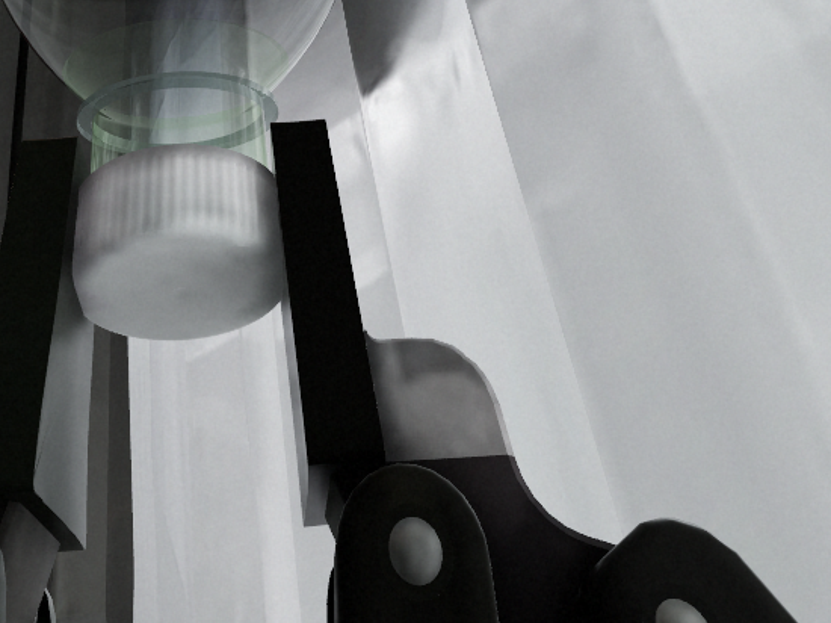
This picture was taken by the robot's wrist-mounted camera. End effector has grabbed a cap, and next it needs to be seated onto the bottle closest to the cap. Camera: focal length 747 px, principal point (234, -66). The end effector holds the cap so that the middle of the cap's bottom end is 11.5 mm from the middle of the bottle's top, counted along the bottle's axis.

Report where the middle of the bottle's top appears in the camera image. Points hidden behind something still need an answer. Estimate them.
(178, 124)
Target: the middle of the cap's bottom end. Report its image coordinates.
(180, 208)
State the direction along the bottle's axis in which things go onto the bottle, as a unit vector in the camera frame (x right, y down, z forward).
[-0.08, -0.81, 0.58]
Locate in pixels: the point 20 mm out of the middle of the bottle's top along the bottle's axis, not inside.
(184, 279)
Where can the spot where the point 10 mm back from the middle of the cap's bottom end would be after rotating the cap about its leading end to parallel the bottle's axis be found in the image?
(182, 292)
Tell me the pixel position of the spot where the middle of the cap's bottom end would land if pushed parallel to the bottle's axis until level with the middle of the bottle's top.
(177, 123)
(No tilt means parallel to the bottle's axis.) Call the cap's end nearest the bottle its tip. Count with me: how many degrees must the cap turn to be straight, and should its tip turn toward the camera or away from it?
16 degrees, toward the camera.
